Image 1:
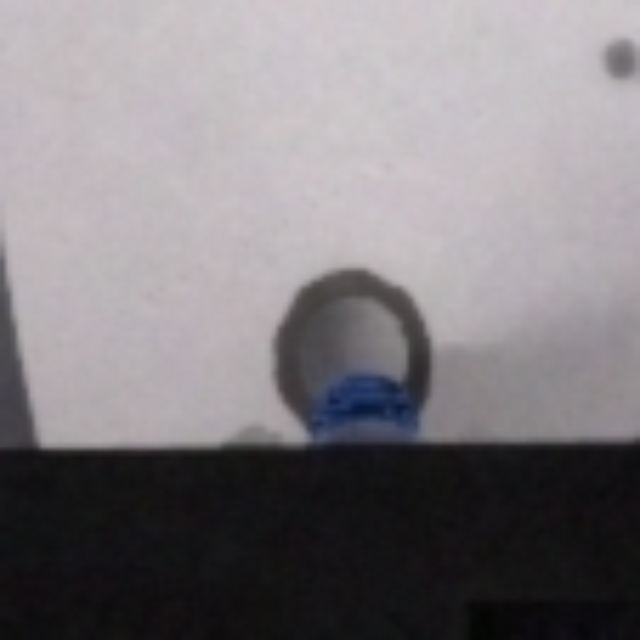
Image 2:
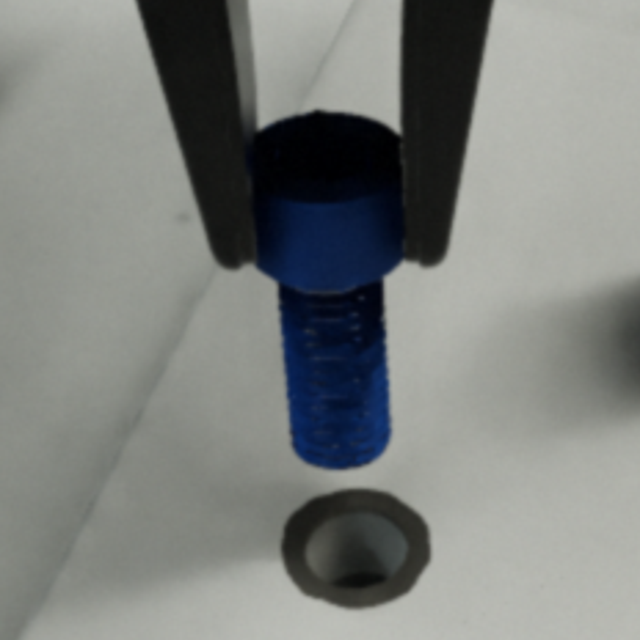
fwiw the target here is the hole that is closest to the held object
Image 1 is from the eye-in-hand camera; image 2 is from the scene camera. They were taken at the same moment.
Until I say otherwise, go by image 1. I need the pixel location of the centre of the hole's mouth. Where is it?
[352, 357]
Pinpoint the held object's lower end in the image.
[364, 430]
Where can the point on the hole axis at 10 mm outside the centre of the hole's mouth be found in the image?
[356, 366]
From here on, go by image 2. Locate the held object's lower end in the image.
[341, 442]
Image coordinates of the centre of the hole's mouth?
[355, 546]
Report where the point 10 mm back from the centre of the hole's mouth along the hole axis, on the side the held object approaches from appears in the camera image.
[348, 474]
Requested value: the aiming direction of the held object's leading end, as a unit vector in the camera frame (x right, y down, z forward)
[0.02, 0.72, 0.69]
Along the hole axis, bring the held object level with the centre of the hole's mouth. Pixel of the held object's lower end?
[348, 506]
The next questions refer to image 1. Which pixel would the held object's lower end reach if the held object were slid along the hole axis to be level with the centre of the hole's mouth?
[360, 419]
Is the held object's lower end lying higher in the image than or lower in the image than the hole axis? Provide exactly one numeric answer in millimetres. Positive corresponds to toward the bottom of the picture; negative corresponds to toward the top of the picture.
4.4
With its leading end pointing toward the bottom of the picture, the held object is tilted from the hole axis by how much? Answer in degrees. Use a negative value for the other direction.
-11
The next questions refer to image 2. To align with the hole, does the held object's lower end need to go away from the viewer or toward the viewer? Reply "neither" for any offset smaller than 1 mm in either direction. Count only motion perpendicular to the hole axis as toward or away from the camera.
Toward
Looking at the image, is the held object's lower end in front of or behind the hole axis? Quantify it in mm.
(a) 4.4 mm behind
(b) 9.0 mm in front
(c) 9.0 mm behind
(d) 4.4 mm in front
a
